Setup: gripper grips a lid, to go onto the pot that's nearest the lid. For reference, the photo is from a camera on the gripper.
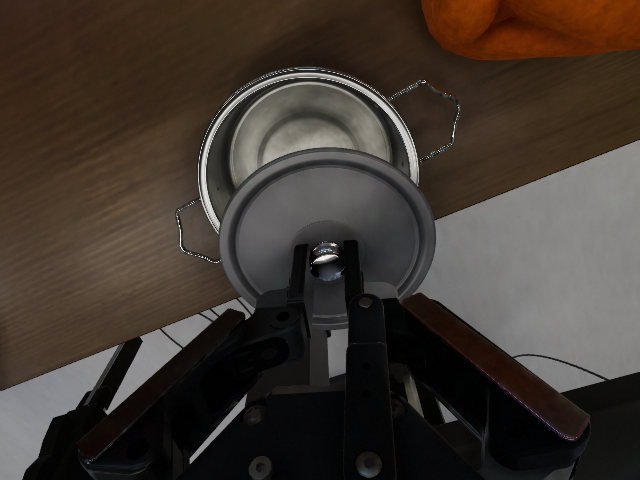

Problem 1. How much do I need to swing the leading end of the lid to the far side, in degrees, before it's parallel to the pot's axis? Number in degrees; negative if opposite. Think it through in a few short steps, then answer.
Leading end at [327, 244]
10 mm back along its center line: [328, 256]
If it were straight, that would be at [328, 254]
The difference has a component of 1.7 px to the far side
At about 1.98 px/mm, that's 1.7 / 1.98 = 0.9 mm
Its rear end leans asin(0.9 / 10) = 5° that way, so its leading end points to the near side
So: 5

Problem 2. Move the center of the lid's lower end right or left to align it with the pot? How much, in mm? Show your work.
Leading end at [327, 244], pot at [308, 186]
Gap along the axis ≈ 7.3 mm
Pushed straight on, it lands at [327, 236]
Its miss has a component of 18.3 px right
Scale that way ≈ 2.18 px/mm
Offset = 18.3 / 2.18 = 8.4 mm
So: 8.4 mm left

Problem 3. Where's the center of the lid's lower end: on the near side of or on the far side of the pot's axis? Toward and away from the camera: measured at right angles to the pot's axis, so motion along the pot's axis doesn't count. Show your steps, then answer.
Leading end at [327, 244], pot at [308, 186]
Gap along the axis ≈ 7.3 mm
Pushed straight on, it lands at [327, 236]
Its miss has a component of 49.8 px to the far side
Scale that way ≈ 1.99 px/mm
Offset = 49.8 / 1.99 = 25.0 mm
So: far side

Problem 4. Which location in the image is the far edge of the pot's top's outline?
[310, 281]

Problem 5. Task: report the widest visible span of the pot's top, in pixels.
226

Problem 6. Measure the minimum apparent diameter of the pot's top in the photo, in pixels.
212

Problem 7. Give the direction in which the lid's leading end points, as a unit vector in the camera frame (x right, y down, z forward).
[-0.01, -0.54, 0.84]

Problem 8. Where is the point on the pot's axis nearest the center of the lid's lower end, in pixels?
[308, 192]
